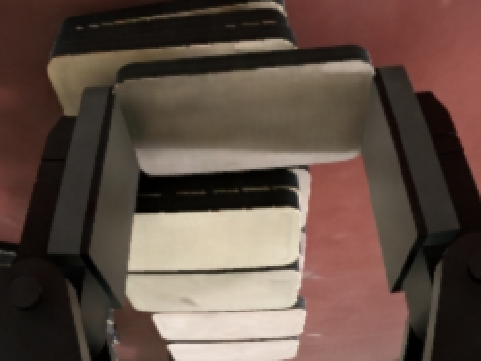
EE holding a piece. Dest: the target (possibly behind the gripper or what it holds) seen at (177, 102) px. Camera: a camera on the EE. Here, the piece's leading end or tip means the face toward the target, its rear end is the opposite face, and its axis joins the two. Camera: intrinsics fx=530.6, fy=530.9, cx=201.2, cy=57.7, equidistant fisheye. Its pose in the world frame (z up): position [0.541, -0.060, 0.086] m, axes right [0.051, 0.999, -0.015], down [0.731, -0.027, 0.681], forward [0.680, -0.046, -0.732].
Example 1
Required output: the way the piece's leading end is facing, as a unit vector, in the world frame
[0.02, 0.00, -1.00]
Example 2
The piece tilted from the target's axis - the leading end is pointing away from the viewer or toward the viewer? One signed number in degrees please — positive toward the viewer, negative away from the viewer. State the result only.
-1.4
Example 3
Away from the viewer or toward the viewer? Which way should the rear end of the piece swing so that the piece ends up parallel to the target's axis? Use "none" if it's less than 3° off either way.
none
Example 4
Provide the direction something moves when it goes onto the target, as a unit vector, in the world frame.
[0.00, 0.00, -1.00]
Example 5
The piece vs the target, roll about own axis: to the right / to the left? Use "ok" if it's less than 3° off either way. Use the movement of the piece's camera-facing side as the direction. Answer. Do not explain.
ok
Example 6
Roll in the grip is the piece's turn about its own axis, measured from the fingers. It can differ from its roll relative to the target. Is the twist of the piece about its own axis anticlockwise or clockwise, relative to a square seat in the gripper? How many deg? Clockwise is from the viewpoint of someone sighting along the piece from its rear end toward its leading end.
0.9° anticlockwise
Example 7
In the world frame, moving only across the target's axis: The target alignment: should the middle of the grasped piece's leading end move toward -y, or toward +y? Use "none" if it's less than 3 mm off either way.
-y
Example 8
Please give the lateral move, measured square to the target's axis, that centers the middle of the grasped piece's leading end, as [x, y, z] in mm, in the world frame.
[-1.4, -13.6, 0.0]
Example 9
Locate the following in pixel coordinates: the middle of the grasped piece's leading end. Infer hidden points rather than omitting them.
(246, 107)
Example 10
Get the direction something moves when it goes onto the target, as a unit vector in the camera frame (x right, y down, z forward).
[0.02, -0.68, 0.73]
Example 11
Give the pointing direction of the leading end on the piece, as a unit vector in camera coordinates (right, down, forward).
[0.02, -0.66, 0.75]
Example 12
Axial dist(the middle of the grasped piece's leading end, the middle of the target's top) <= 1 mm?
Yes
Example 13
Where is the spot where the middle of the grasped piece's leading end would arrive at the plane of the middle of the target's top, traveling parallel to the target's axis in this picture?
(246, 105)
